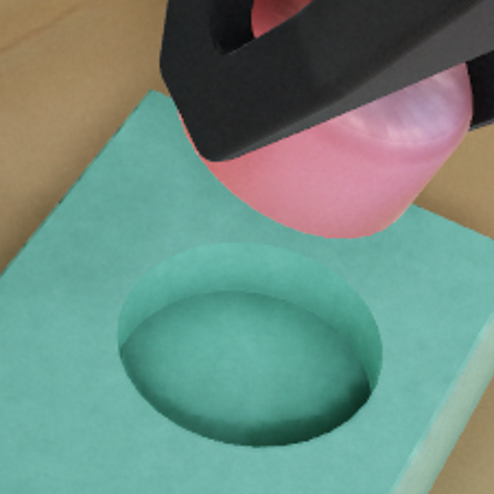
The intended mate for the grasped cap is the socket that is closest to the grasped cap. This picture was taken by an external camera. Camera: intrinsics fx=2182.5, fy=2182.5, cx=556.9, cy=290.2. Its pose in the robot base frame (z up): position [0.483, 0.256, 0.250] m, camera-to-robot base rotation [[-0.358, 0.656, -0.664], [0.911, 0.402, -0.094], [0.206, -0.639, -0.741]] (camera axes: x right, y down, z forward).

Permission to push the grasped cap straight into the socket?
Not yet. Swing the grasped cap's tail end 20° left, pivoting on its lower end. Shift the grasped cap 1 mm left and 11 mm to the near side. Then slide it straight in.
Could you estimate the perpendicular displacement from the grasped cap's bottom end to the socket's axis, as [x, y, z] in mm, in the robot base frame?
[10.6, 2.2, 0.0]
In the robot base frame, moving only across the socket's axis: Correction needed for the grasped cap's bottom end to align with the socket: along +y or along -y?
+y
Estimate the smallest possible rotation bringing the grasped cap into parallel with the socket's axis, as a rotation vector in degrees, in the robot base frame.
[18, 8, 0]
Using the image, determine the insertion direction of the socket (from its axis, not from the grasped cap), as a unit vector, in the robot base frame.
[0.00, 0.00, -1.00]
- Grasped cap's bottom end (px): (297, 131)
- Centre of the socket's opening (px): (251, 341)
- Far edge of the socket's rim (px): (268, 242)
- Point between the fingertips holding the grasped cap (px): (303, 106)
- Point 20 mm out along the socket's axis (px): (268, 239)
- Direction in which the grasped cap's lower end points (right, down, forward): [-0.52, 0.56, 0.64]
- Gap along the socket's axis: 28 mm
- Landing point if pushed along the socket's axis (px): (272, 280)
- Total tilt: 20°
